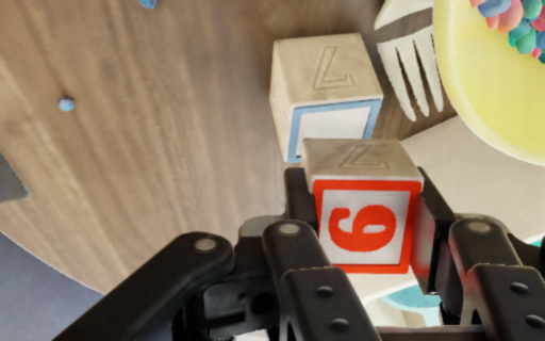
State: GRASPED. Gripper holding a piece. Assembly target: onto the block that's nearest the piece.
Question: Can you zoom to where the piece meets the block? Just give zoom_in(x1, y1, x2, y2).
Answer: zoom_in(220, 80, 460, 320)
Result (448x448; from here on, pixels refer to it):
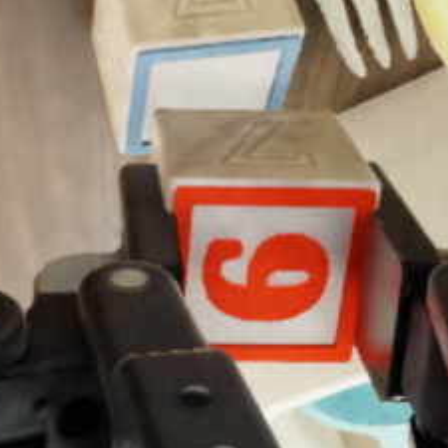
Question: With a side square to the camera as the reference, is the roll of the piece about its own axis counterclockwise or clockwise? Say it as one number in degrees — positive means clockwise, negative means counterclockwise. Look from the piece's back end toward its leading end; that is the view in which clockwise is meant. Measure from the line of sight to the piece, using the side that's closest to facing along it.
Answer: 22
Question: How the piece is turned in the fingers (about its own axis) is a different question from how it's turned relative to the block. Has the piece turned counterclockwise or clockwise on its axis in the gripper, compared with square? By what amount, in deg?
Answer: clockwise, 2°
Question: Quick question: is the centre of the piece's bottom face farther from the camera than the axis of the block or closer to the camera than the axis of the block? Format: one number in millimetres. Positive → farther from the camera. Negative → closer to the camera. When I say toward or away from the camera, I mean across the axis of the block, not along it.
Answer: 5.1
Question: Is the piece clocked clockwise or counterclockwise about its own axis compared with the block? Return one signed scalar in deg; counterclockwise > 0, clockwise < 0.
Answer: -2
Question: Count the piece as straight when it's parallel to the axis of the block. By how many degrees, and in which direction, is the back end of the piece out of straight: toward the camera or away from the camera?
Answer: 34°, toward the camera
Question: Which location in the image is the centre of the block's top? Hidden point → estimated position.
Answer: (209, 100)
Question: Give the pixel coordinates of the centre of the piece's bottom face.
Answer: (236, 191)
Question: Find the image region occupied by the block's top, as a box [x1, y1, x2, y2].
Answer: [123, 36, 305, 157]
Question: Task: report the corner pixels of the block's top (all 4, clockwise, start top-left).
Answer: (137, 55), (305, 36), (271, 139), (123, 157)
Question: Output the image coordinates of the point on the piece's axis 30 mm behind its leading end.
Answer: (267, 278)
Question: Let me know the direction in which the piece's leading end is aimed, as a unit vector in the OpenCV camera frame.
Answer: [-0.03, -0.40, 0.92]
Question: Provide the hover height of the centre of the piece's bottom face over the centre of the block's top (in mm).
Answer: 16.1 mm
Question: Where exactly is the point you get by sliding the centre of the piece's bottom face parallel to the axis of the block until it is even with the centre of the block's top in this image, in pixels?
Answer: (212, 116)
